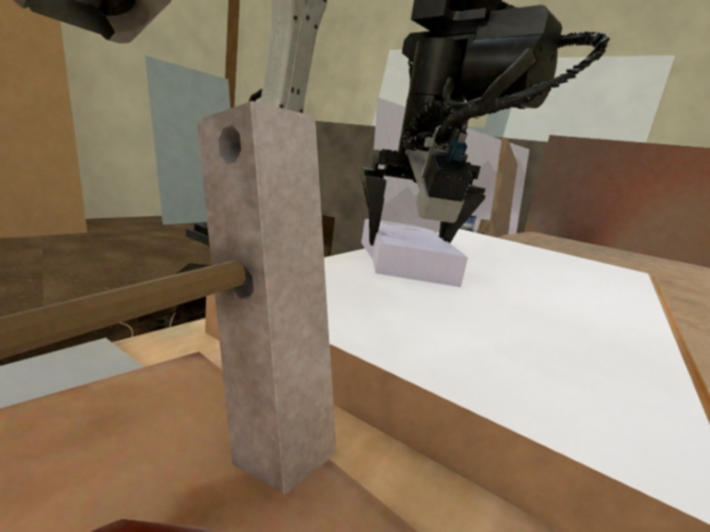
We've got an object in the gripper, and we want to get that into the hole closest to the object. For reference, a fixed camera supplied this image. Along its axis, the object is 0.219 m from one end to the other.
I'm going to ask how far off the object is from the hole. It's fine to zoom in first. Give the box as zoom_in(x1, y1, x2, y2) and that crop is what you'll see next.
zoom_in(150, 200, 290, 340)
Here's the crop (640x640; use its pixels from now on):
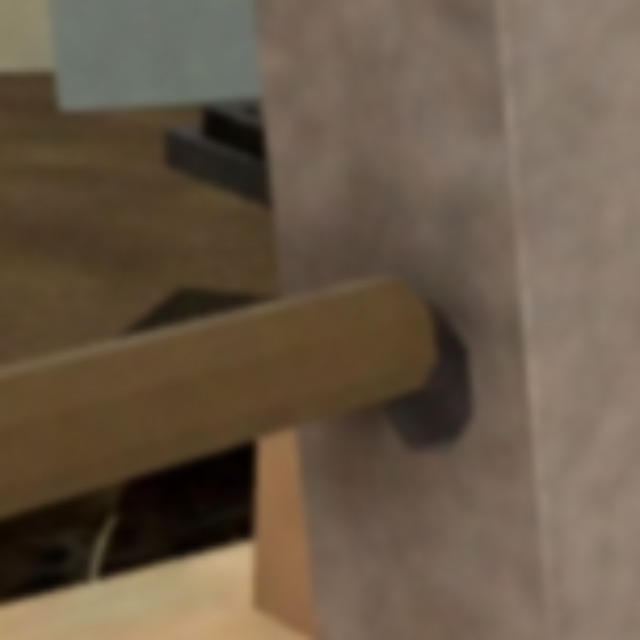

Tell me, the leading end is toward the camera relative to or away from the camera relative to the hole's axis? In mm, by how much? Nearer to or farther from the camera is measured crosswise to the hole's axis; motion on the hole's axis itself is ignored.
4 mm toward

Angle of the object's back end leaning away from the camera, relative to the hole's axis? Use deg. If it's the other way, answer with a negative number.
1

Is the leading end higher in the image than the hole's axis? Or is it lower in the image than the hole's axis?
Higher

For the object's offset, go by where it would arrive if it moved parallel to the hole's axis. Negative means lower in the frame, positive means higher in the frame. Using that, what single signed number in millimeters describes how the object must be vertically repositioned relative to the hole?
-4 mm

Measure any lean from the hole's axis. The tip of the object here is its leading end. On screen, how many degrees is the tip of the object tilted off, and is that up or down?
5°, up

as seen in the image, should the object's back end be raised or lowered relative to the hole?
it should be raised.
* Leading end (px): (398, 332)
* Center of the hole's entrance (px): (421, 377)
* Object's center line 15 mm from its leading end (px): (217, 381)
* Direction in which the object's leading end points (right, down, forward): [0.60, -0.21, 0.77]
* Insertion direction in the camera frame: [0.60, -0.14, 0.79]
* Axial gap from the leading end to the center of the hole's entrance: 4 mm
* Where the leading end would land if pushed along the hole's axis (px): (441, 324)
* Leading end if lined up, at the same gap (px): (379, 385)
